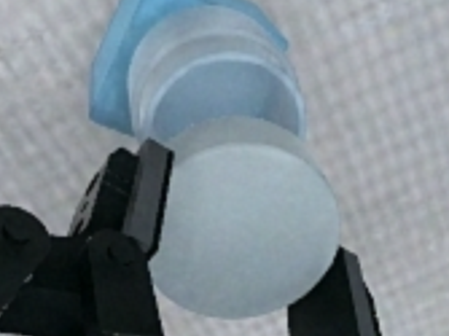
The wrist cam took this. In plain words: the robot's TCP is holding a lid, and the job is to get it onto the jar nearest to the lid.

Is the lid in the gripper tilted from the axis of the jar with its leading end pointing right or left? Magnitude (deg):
3° right

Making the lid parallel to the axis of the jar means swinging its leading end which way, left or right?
Left

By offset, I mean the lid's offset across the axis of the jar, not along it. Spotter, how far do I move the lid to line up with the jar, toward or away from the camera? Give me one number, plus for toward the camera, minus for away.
+15.1 mm

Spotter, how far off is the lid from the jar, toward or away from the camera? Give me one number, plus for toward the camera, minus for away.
-15.1 mm
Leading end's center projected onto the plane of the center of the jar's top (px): (225, 184)
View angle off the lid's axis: 30°
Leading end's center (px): (232, 202)
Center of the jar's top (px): (226, 133)
